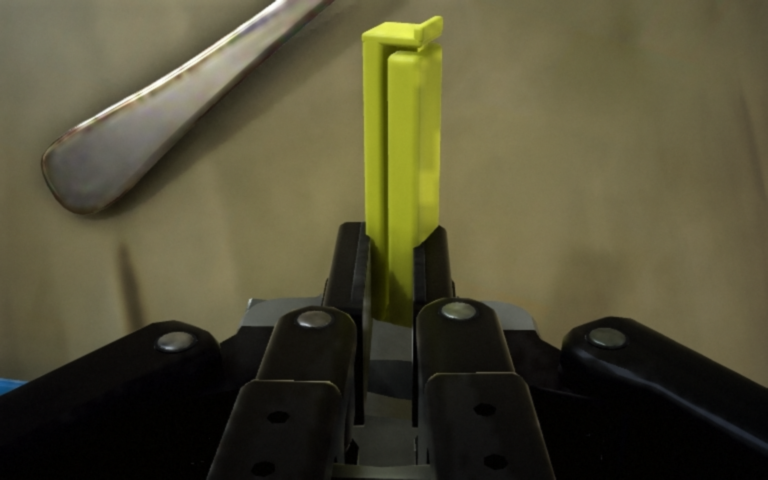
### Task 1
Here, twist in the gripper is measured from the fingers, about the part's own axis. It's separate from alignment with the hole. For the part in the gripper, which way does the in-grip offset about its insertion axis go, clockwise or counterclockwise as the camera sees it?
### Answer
clockwise
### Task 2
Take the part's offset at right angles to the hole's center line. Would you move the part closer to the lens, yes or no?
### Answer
Yes
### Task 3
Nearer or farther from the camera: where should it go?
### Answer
nearer
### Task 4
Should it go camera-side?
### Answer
Yes.
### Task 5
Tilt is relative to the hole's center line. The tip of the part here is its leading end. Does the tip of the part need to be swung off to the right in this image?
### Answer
No.
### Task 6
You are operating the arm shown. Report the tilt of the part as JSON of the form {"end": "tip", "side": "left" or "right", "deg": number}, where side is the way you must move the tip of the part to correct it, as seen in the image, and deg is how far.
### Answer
{"end": "tip", "side": "left", "deg": 7}
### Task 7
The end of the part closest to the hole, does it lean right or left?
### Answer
It leans right.
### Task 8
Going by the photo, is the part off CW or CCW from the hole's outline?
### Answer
It's off 21° CW.
